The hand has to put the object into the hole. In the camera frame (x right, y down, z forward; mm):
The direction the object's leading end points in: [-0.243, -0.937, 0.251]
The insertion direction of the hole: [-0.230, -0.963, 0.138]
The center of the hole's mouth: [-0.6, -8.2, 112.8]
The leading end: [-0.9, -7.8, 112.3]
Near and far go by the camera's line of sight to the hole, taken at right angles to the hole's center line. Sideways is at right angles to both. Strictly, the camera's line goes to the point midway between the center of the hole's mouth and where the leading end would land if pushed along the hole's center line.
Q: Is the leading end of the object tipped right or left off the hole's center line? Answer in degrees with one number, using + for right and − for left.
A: -1
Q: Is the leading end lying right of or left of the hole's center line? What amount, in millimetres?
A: left, 0.3 mm
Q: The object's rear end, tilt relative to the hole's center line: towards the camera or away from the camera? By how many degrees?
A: towards, 7°
